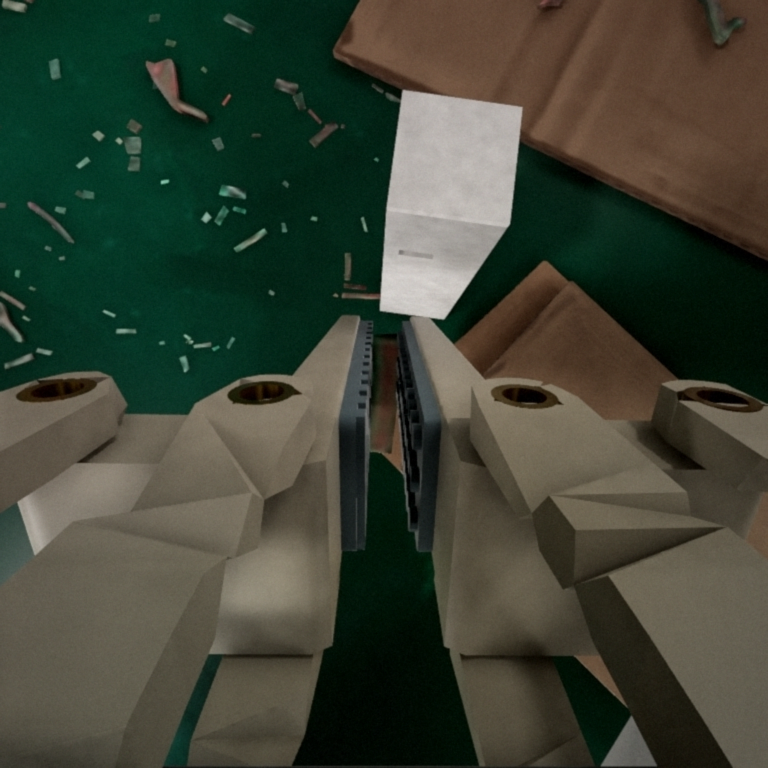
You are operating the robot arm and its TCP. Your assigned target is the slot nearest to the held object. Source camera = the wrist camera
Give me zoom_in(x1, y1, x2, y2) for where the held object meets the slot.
zoom_in(230, 220, 520, 510)
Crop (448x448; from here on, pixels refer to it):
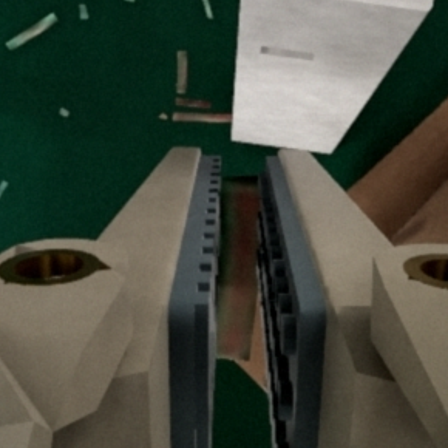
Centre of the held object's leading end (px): [248, 173]
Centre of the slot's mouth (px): [287, 53]
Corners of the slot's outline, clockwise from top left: [261, 46], [316, 53], [313, 60], [260, 53]
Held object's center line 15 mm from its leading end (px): [237, 265]
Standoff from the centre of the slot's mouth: 19.1 mm
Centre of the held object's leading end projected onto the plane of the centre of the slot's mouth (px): [263, 58]
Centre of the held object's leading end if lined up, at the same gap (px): [272, 171]
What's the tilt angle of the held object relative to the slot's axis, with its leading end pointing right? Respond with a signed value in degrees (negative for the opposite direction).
-1.0
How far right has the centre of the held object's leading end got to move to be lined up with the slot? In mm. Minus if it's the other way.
3.8
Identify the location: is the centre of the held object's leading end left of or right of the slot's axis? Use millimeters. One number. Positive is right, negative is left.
-3.8
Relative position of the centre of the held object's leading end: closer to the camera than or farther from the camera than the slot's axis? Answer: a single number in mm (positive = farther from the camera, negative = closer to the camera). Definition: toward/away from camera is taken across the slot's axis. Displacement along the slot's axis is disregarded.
3.1
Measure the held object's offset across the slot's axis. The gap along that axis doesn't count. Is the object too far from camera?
Yes
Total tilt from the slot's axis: 1.0°
